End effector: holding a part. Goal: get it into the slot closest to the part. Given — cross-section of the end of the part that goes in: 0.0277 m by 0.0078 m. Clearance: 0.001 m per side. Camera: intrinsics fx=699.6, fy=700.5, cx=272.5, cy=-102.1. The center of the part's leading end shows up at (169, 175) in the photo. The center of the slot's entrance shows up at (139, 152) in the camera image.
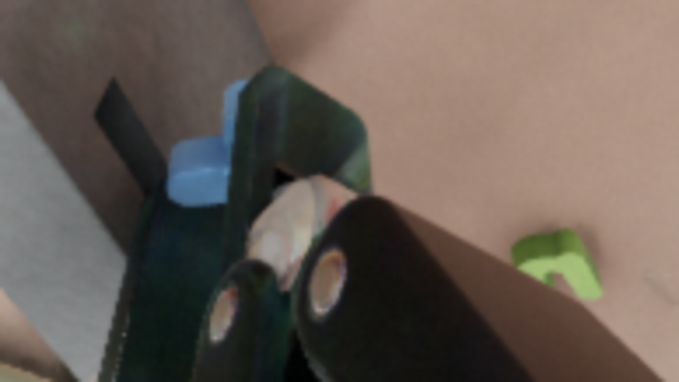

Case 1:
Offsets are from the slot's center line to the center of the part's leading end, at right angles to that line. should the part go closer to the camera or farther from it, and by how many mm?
farther from the camera, 5.1 mm

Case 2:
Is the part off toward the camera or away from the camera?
toward the camera

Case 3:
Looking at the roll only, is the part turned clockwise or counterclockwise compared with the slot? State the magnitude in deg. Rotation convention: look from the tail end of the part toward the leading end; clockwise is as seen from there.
1° clockwise

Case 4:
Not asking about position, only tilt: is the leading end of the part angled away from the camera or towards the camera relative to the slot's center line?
towards

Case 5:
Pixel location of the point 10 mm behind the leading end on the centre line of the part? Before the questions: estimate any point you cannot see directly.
(225, 166)

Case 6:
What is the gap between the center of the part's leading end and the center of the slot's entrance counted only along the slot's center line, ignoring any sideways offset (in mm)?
9.0

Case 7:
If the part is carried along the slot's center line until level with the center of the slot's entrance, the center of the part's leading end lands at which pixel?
(125, 180)
